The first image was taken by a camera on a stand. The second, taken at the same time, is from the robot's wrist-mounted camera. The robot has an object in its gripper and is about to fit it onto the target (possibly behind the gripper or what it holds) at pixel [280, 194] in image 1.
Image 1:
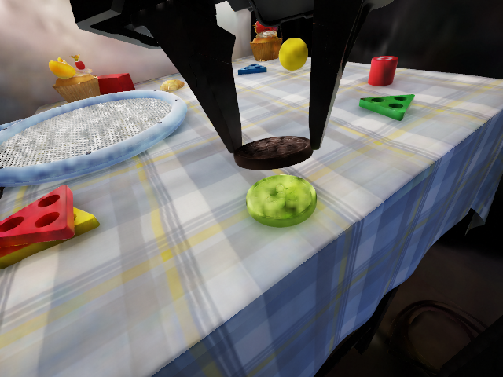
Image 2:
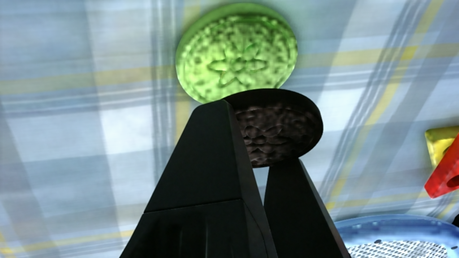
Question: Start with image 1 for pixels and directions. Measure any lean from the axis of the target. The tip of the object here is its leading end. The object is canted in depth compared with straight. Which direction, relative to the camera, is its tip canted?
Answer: Toward the camera

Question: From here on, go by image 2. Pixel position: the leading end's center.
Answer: (258, 124)

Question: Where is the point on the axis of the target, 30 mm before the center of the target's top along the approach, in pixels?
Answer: (259, 126)

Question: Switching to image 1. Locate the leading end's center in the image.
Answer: (273, 156)

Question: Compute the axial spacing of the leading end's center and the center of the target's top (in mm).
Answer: 25.8

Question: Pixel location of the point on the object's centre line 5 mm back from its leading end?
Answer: (271, 148)

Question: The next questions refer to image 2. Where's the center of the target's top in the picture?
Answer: (238, 65)

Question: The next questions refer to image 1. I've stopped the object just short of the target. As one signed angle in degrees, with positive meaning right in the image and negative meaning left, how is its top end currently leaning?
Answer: -4°

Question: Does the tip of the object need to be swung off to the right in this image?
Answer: No.

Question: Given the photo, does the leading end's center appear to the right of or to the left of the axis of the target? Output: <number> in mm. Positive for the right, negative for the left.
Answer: -3.1

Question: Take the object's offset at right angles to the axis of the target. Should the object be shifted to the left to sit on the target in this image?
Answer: No

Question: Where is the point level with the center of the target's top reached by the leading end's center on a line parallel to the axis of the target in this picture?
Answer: (275, 192)

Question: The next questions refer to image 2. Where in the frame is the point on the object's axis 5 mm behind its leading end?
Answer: (260, 138)

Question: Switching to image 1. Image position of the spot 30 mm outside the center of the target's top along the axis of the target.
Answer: (278, 151)

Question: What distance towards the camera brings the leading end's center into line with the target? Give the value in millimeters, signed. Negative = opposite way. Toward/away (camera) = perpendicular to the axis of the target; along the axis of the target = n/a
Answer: 2.2

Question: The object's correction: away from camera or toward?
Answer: Toward the camera.

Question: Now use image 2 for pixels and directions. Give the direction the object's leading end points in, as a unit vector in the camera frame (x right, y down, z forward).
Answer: [-0.12, -0.86, 0.49]

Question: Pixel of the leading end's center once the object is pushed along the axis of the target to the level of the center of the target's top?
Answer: (241, 73)
